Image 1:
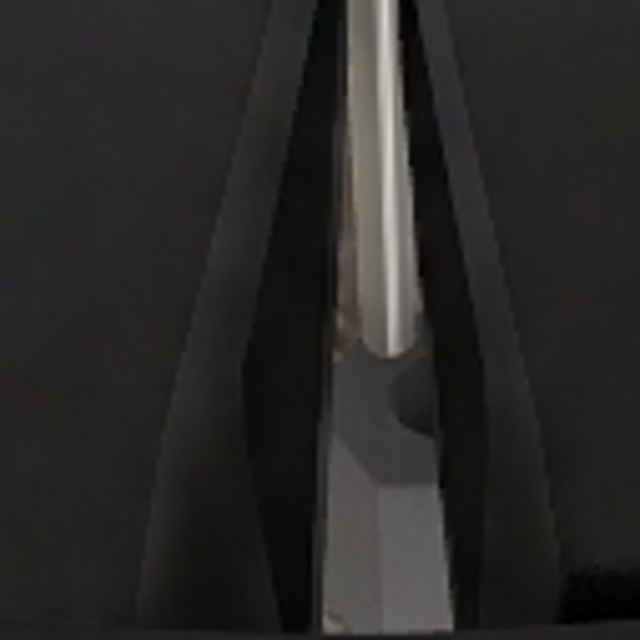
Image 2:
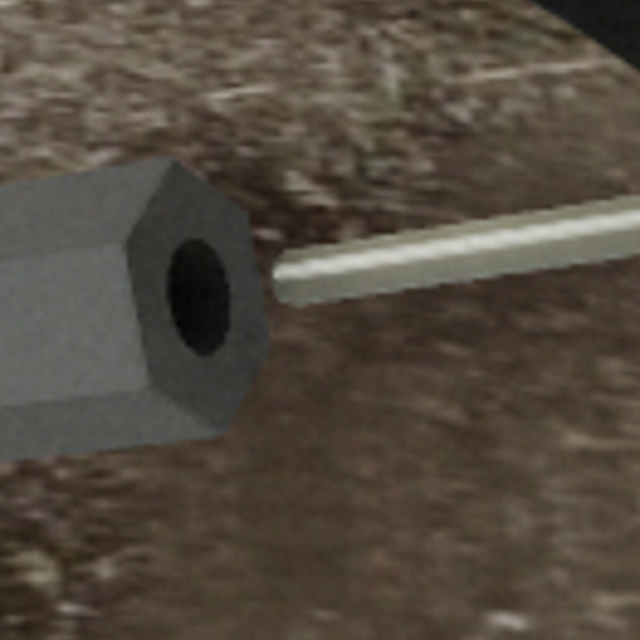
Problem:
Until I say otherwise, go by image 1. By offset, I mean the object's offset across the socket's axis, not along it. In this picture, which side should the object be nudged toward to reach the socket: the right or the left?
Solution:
It should be nudged toward the right.
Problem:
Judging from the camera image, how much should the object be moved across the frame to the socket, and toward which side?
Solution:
5 mm toward the right
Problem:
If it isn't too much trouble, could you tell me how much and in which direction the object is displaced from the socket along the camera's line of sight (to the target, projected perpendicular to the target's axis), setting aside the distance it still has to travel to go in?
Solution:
3 mm away from the camera
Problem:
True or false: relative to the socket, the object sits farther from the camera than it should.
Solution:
True
